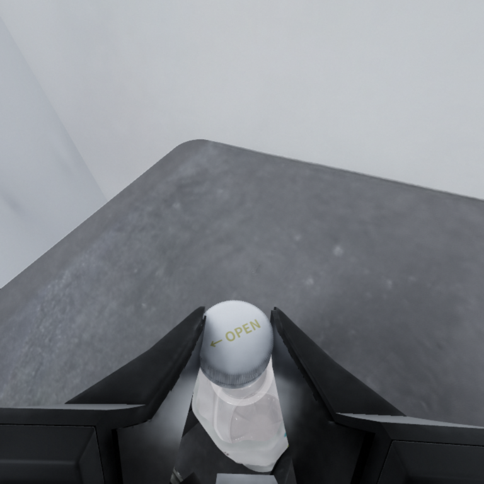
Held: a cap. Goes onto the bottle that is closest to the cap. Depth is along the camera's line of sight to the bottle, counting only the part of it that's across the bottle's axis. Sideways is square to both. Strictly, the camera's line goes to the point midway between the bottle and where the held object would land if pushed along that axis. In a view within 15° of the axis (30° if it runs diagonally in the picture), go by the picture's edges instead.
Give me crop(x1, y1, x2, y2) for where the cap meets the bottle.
crop(160, 270, 300, 410)
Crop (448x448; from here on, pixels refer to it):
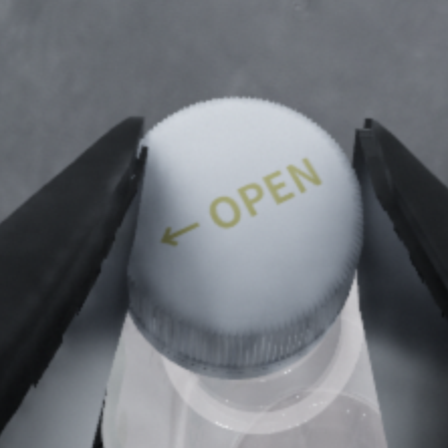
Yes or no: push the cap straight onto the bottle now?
No. Swing the cap's top 9.9° left, pivoting on its bottom. Then slide it straight on.
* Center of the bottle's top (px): (250, 286)
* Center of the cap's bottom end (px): (234, 255)
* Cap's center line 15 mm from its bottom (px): (239, 202)
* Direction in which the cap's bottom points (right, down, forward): [-0.06, 0.69, 0.72]
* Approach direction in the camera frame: [0.11, 0.65, 0.75]
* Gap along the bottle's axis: 12.5 mm
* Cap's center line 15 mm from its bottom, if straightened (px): (218, 209)
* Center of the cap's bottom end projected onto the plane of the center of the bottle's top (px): (246, 288)
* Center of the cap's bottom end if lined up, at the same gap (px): (239, 253)
